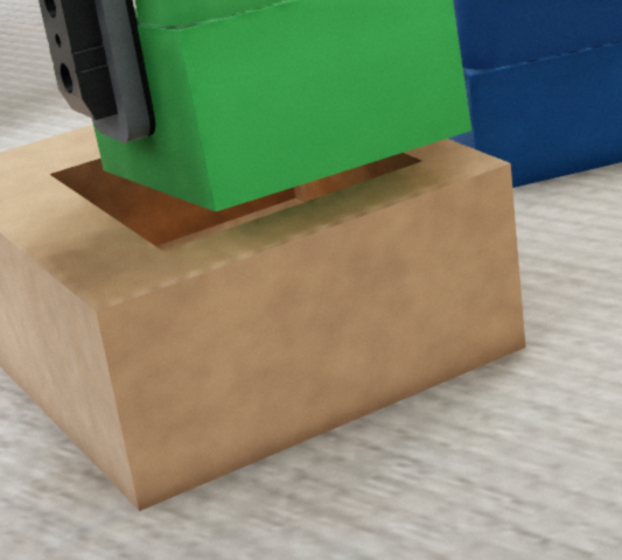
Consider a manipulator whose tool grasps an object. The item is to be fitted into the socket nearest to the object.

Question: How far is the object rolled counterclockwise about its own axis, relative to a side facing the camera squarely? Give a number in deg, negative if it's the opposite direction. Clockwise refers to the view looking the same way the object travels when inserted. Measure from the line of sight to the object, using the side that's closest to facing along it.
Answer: 25

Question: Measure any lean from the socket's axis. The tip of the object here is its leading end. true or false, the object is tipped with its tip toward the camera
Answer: true

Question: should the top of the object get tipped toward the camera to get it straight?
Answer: yes

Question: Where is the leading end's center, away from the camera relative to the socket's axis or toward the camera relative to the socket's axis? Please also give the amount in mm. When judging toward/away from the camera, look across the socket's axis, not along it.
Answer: Toward, 16.1 mm

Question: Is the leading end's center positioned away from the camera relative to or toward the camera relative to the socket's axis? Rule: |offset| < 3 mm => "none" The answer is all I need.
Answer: Toward

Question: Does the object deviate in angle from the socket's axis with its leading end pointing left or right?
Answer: Right

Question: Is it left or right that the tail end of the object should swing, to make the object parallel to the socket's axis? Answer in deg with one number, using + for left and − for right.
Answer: -2
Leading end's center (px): [280, 151]
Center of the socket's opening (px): [229, 167]
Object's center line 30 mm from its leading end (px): [255, 19]
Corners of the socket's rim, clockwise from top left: [48, 174], [281, 101], [423, 161], [163, 251]
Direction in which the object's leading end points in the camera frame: [0.18, 0.93, 0.31]
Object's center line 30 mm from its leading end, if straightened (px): [260, 22]
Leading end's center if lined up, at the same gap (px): [223, 136]
